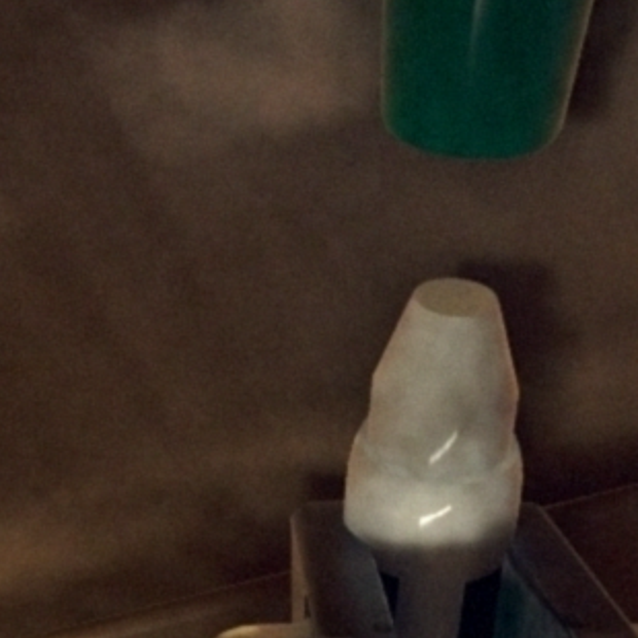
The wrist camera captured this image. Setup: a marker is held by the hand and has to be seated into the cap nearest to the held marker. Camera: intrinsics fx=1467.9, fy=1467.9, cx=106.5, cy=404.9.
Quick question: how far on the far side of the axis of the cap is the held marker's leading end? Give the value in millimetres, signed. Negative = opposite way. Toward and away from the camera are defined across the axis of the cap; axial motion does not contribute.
-3

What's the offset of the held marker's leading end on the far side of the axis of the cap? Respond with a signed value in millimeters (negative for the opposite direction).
-3

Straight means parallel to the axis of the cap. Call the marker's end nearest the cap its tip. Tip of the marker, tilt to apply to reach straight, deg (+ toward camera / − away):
3°

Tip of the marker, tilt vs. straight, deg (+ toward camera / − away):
-3°

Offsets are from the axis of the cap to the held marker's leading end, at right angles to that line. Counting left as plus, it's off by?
-1 mm

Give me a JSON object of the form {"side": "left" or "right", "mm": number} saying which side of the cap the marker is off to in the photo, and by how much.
{"side": "right", "mm": 1}

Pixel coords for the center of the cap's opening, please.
(470, 121)

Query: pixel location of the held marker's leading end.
(455, 297)

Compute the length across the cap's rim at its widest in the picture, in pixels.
164 px

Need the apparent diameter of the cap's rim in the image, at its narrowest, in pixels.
65 px

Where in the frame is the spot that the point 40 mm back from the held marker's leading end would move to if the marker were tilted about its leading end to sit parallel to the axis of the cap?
(416, 603)

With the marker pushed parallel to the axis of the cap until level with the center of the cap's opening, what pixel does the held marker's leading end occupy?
(476, 135)
